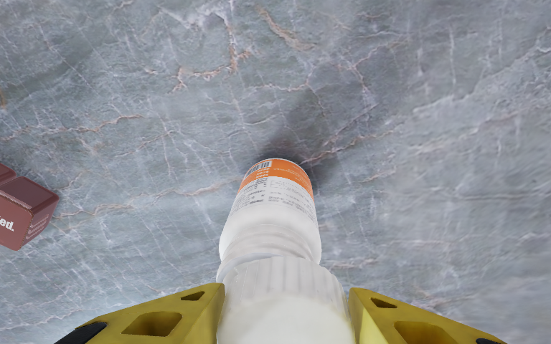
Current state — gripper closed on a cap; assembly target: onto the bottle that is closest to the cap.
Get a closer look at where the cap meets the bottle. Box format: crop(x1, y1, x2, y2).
crop(60, 64, 340, 344)
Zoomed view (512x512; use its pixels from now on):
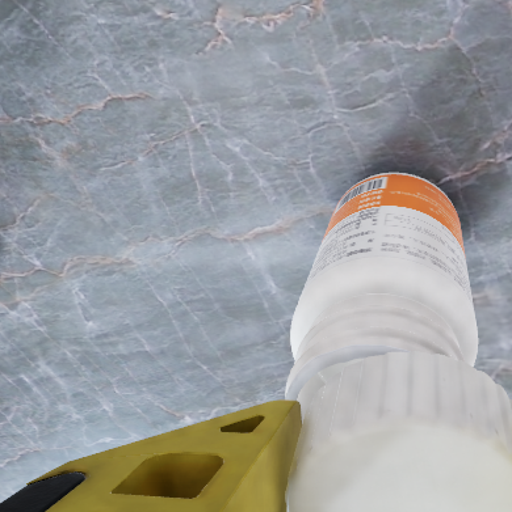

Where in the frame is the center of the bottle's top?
(375, 421)

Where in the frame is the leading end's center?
(412, 441)

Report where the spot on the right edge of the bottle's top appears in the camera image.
(470, 428)

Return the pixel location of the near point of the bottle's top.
(378, 347)

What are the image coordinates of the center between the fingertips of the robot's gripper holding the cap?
(412, 429)

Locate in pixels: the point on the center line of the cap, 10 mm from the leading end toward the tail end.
(411, 490)

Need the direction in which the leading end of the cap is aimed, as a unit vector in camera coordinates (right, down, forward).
[0.05, -0.35, 0.94]

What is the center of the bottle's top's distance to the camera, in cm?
10.1 cm

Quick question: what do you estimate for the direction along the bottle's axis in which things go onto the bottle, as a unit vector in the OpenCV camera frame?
[0.05, -0.41, 0.91]

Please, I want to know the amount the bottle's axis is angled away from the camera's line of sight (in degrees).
49.6 degrees

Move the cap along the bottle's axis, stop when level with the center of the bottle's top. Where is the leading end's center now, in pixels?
(412, 431)

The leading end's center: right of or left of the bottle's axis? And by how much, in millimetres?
right, 7.3 mm

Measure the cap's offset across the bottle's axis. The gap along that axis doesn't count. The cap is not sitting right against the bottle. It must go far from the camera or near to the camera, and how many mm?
Near to the camera, by 2.0 mm.

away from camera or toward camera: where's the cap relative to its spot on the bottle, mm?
away from camera, 2.0 mm

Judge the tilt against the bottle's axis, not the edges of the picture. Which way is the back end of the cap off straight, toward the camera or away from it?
Toward the camera, by 3.7°.

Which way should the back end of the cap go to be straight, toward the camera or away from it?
Away from the camera, by 3.7°.

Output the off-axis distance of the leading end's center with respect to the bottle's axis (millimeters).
7.6 mm
